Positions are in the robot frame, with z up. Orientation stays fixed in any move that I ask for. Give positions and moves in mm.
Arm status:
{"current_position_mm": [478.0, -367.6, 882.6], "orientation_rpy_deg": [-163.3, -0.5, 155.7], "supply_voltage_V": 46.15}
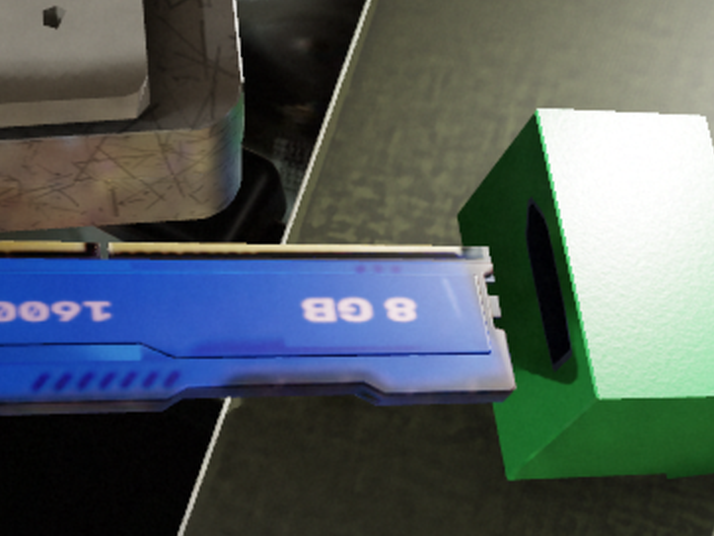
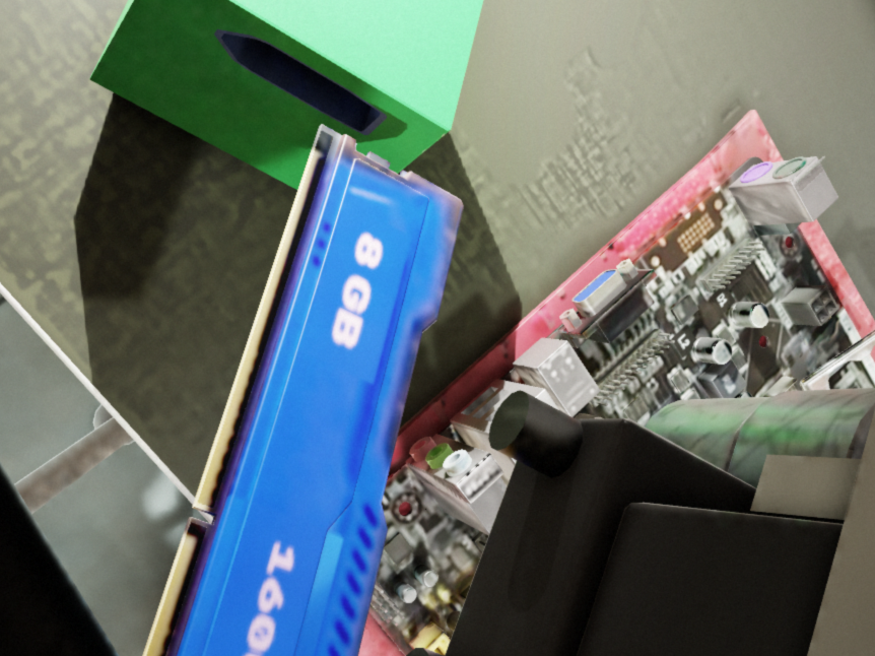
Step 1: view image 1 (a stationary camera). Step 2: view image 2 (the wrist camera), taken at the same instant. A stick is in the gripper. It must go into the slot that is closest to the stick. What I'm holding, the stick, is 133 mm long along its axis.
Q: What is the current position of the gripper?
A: [478.0, -367.6, 882.6]
